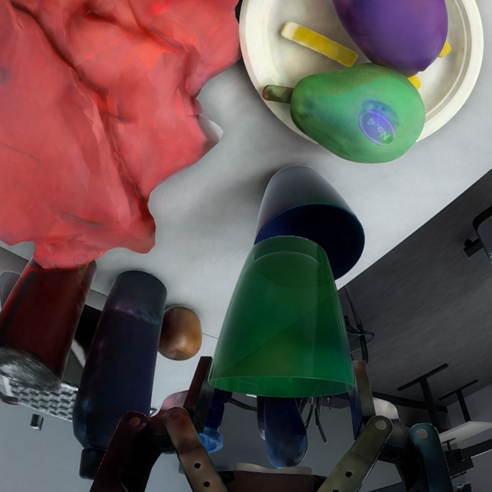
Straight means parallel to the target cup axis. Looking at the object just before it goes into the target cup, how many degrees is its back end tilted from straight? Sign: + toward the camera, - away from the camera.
-13°

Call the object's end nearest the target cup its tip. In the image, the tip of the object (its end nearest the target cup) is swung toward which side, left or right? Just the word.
right

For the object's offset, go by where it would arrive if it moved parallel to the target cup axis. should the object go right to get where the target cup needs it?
yes

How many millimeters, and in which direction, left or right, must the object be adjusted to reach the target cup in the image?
15.9 mm, right

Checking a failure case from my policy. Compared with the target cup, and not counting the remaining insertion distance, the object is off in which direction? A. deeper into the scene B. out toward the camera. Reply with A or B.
B
